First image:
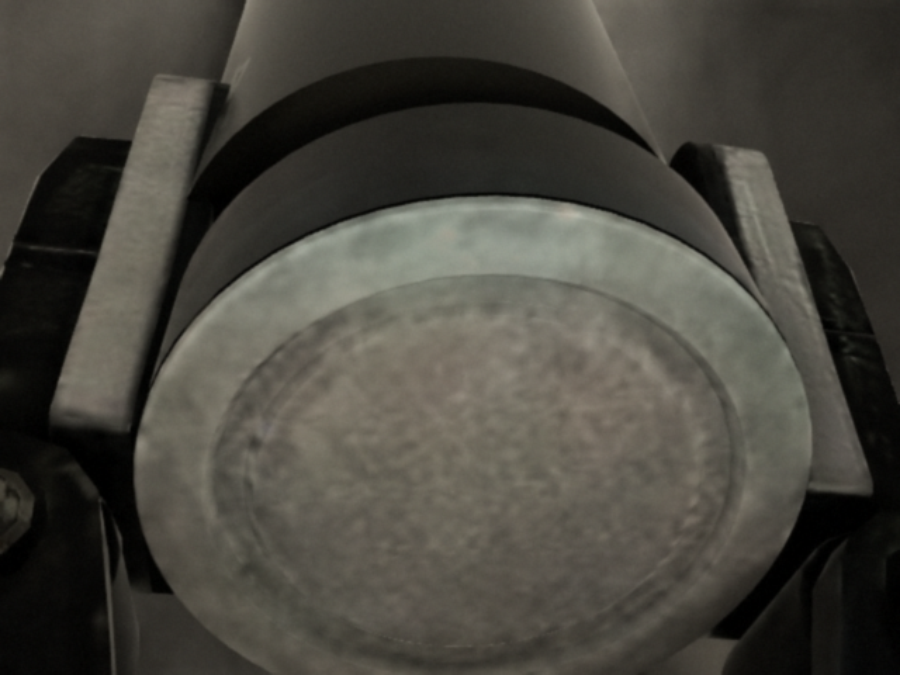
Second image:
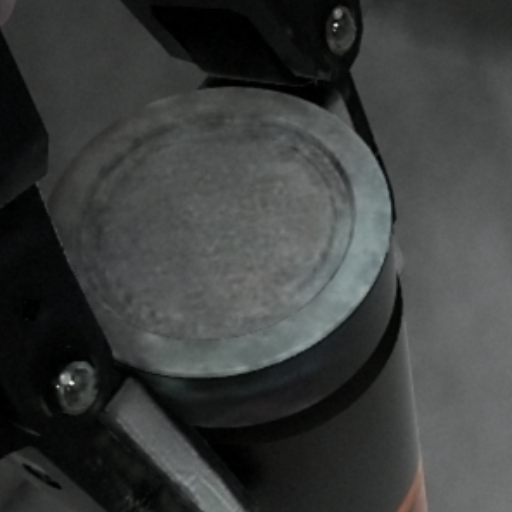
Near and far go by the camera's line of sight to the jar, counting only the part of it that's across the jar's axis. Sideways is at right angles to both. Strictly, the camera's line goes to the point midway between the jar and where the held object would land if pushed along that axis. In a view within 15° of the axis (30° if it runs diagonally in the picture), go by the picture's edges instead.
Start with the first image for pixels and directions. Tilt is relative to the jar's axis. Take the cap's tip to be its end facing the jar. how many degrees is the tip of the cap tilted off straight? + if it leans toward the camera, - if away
-1.7°

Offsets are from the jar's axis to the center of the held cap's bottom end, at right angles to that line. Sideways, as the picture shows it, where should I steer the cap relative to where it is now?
Further left

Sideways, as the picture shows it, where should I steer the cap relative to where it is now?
Further left
